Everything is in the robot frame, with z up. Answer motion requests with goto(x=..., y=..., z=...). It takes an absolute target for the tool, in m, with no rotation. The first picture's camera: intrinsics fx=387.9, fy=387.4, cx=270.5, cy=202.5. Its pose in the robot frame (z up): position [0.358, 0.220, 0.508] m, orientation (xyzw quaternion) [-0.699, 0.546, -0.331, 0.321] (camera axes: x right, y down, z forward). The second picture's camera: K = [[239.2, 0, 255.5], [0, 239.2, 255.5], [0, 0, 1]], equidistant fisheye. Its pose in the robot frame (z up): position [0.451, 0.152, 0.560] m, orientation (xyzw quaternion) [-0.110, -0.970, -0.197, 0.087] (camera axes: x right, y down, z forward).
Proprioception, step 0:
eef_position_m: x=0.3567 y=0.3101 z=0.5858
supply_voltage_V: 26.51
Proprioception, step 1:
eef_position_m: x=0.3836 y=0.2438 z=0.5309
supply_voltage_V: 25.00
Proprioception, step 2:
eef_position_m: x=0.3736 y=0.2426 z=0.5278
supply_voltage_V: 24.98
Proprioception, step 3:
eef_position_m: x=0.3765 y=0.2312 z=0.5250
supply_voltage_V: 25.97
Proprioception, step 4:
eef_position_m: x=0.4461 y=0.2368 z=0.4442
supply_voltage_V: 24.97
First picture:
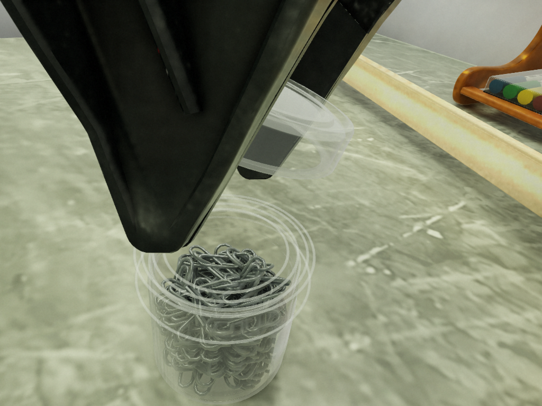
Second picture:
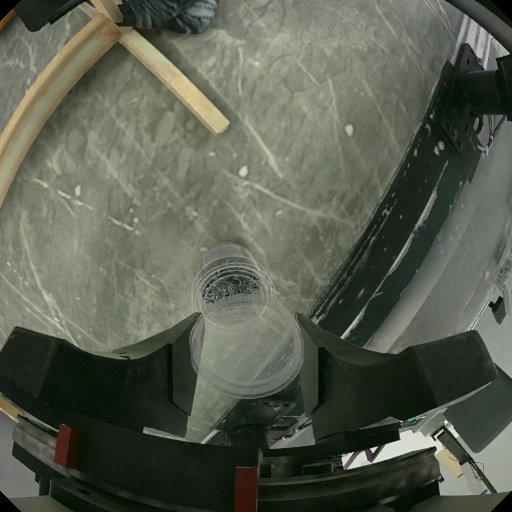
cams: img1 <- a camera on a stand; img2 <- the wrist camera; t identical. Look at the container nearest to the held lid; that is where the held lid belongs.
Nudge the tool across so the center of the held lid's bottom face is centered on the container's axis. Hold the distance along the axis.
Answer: goto(x=0.4467, y=0.2367, z=0.4442)
